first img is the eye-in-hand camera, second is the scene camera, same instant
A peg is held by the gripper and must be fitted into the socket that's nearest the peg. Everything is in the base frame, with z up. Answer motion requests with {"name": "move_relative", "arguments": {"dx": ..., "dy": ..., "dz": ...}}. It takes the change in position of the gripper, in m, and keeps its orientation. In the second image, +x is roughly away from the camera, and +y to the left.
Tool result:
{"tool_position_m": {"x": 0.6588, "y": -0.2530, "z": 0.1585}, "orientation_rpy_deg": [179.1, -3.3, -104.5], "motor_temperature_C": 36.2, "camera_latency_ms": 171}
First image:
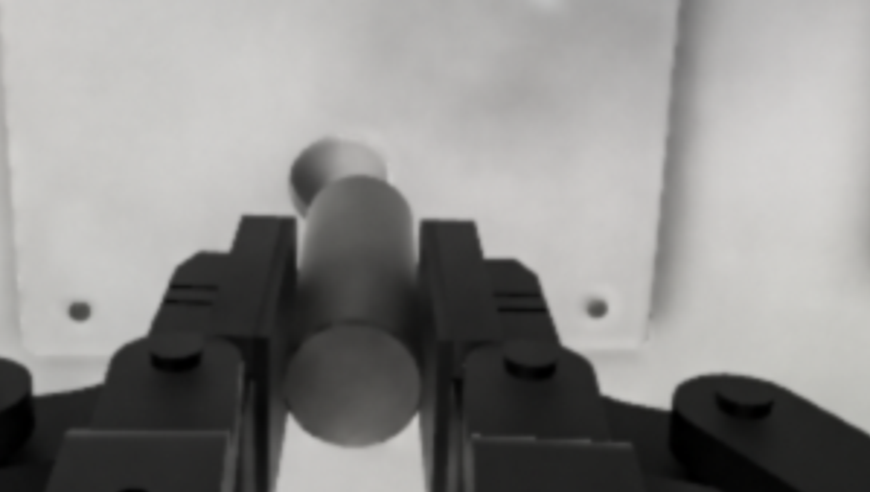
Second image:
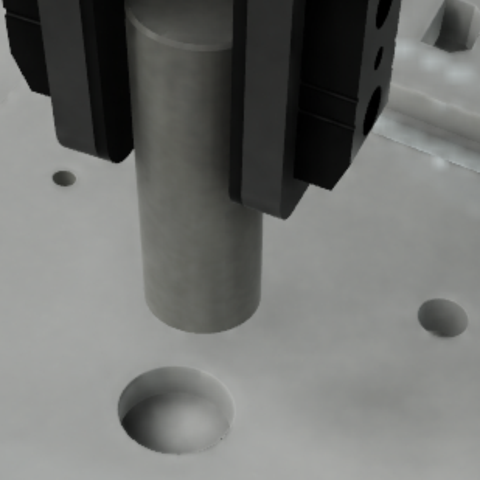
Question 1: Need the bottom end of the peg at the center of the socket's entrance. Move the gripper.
{"name": "move_relative", "arguments": {"dx": -0.0023, "dy": 0.0027, "dz": -0.0255}}
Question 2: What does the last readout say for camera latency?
171 ms
